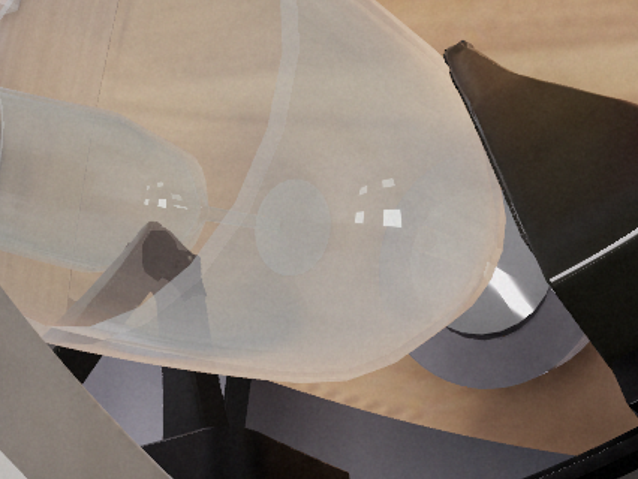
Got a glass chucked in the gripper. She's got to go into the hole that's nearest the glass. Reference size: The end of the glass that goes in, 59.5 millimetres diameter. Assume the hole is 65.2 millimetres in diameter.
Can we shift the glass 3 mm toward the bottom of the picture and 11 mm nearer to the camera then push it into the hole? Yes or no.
No. That move goes the wrong way. Swing the glass's rear end 4° toward the bottom of the picture and 9° further from the camera, pivoting on its leading end. Move the glass 3 mm toward the bottom of the picture and 11 mm further from the camera. Then slide it straight in.
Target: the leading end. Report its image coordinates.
[480, 260]
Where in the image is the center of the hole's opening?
[482, 267]
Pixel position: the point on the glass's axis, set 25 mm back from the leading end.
[464, 254]
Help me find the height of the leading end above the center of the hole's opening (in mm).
28
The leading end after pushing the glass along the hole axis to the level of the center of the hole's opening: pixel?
[506, 261]
